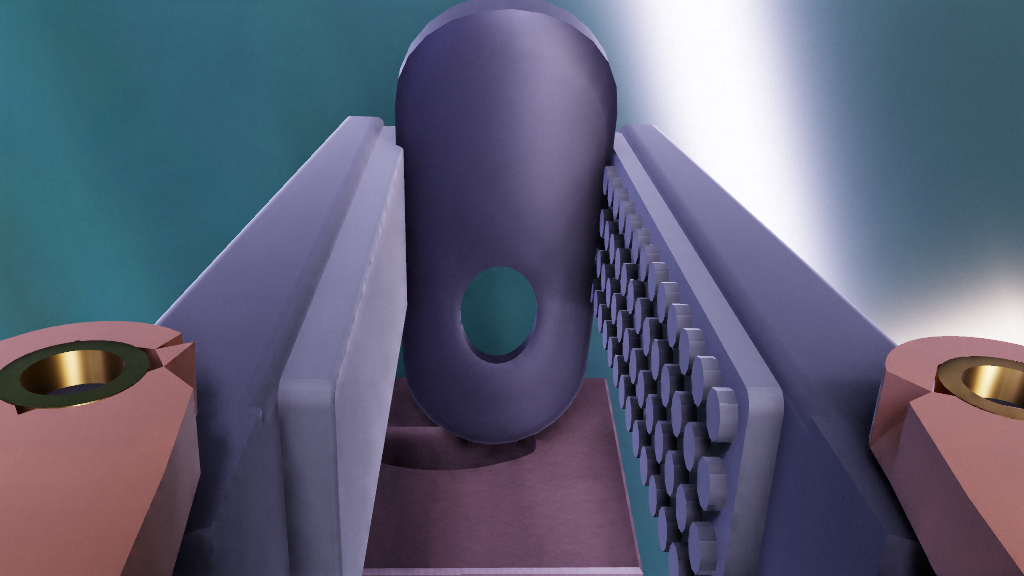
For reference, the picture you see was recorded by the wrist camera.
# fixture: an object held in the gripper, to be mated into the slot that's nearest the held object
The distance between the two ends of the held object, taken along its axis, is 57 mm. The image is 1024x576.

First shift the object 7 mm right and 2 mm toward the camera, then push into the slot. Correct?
No. That move goes the wrong way. Move the object 7 mm left and 2 mm toward the camera. Then slide it straight in.
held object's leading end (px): (492, 432)
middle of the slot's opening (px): (442, 447)
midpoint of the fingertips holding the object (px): (500, 215)
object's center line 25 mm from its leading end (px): (498, 274)
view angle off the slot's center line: 48°
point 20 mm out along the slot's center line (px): (440, 322)
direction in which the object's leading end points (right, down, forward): [-0.04, 0.83, 0.55]
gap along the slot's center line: 1 mm
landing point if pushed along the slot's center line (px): (492, 437)
